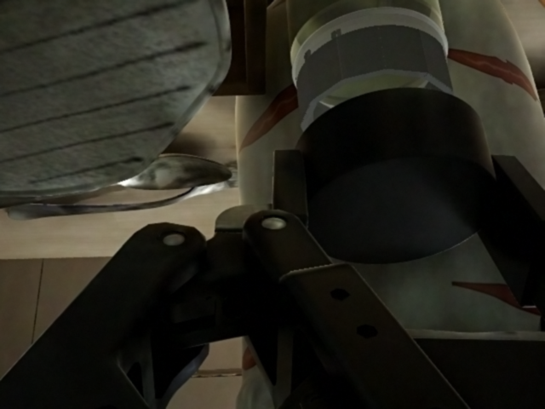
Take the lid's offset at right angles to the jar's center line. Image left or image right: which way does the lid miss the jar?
Image right
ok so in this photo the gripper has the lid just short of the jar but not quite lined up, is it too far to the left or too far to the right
too far to the right
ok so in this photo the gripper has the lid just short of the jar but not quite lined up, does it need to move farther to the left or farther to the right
farther to the left
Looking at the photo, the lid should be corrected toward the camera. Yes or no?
No
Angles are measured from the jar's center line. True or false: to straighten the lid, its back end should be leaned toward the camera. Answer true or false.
false
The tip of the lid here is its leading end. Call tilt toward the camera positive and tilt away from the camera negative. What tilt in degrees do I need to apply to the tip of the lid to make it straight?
+6°
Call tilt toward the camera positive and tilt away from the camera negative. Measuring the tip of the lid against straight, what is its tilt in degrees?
-6°
